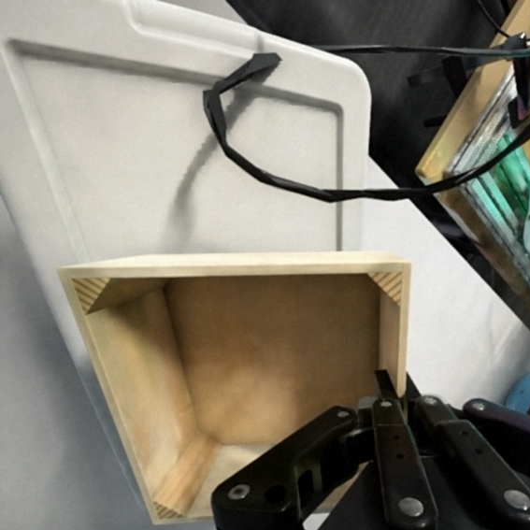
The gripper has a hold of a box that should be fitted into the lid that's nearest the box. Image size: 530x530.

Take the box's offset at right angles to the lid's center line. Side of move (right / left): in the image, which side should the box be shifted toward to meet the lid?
Left
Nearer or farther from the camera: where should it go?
nearer
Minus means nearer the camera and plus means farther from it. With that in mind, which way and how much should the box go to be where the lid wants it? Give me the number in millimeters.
-6.8 mm
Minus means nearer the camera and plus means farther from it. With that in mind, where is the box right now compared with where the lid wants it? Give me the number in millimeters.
+6.8 mm
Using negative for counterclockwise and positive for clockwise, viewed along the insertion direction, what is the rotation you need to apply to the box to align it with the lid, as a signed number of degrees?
+2.2°
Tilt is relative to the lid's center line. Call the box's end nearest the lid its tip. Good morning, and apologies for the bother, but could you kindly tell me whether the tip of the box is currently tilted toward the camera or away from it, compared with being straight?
Away
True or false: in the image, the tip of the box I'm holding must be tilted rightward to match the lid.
False
